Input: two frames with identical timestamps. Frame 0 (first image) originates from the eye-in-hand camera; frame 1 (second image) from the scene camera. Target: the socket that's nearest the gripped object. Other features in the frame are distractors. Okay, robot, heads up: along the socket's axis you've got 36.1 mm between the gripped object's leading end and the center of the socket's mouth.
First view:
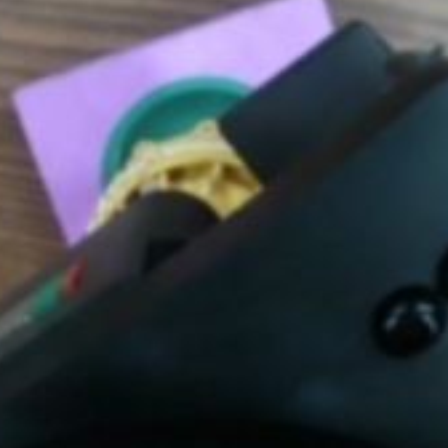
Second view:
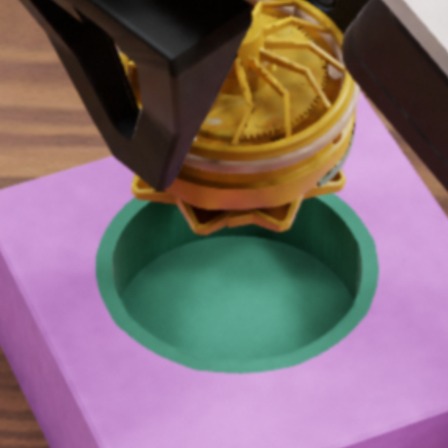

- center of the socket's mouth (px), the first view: [205, 181]
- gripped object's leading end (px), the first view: [205, 220]
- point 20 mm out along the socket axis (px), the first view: [206, 200]
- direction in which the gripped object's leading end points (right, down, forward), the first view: [0.03, -0.13, 0.99]
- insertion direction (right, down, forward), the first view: [0.03, -0.08, 1.00]
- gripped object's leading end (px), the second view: [235, 148]
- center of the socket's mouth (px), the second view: [237, 265]
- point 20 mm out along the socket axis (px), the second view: [238, 200]
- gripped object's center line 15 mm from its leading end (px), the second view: [236, 99]
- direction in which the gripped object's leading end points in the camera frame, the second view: [-0.01, 0.72, 0.69]
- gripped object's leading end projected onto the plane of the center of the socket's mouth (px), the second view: [234, 266]
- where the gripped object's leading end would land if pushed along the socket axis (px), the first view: [203, 182]
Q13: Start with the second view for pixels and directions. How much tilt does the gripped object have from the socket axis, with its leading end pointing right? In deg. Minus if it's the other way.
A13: 0
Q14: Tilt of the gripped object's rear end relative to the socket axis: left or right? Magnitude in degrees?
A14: 0 degrees
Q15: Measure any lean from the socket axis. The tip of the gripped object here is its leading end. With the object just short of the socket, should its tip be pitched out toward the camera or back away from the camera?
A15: Out toward the camera
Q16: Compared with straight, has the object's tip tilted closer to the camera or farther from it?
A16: Farther from the camera.
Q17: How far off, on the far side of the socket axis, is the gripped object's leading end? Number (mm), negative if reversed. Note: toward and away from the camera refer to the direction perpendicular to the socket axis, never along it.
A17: -0.4
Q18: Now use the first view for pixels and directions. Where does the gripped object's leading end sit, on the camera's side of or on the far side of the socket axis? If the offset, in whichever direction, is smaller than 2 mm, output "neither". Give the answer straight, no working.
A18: neither
